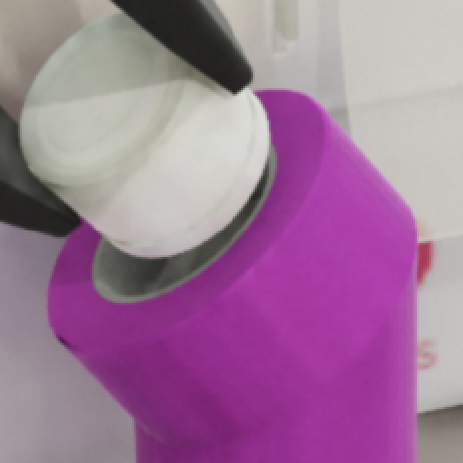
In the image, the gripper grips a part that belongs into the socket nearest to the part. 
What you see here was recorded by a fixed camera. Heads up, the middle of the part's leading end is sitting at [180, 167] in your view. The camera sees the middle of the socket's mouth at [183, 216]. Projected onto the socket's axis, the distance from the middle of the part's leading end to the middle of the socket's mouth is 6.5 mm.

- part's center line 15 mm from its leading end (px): [114, 108]
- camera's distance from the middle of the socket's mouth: 40.3 cm
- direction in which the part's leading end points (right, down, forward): [0.63, 0.51, 0.58]
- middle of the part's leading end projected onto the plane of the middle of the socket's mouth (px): [211, 201]
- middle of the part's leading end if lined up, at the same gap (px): [152, 182]

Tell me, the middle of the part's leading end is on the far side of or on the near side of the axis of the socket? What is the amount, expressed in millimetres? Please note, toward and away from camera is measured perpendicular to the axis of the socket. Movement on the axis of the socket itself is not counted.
near side, 2 mm

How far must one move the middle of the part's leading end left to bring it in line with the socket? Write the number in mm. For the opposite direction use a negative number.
4

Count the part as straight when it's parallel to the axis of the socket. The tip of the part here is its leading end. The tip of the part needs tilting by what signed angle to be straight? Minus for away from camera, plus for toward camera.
+17°

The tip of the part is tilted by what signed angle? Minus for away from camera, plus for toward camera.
-17°
